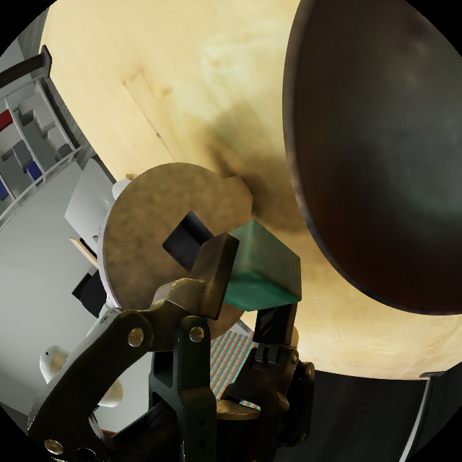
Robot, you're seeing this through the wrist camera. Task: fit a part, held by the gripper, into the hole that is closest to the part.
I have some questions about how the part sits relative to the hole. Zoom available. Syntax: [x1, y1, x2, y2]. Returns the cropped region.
[140, 180, 330, 370]
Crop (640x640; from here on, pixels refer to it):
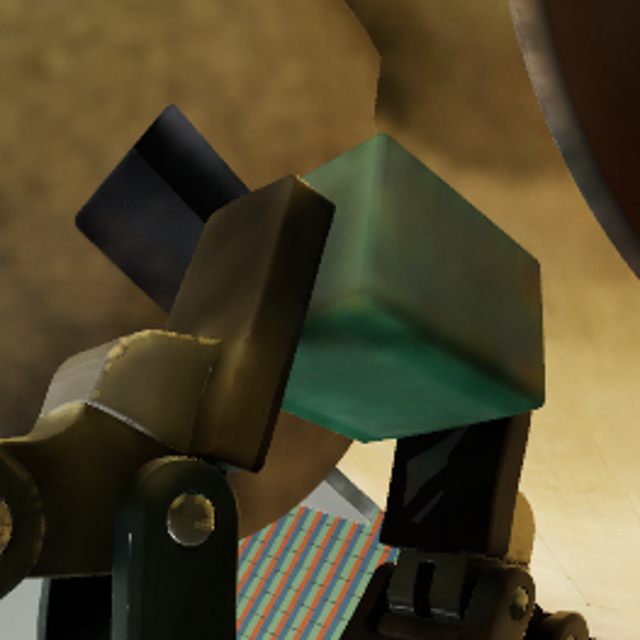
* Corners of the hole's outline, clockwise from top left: (171, 100), (310, 258), (241, 379), (70, 222)
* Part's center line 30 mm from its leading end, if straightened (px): (438, 346)
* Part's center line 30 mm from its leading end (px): (433, 291)
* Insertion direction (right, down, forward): [-0.70, 0.14, 0.70]
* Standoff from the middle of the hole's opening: 15.0 mm
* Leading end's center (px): (290, 340)

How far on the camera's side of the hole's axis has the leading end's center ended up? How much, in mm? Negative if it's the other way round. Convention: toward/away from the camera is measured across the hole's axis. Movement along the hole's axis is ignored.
-6.5

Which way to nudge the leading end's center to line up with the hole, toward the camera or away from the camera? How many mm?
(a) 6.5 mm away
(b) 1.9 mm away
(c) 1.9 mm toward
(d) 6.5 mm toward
d

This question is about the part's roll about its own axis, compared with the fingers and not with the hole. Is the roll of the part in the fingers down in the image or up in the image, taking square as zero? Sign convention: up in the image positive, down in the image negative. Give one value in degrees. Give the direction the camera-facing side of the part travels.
-2

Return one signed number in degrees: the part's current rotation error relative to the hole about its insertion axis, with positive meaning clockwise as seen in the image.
-12
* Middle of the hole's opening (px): (205, 243)

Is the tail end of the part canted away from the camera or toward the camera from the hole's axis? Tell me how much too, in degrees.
Away, 1°
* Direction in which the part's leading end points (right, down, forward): [-0.68, 0.39, 0.62]
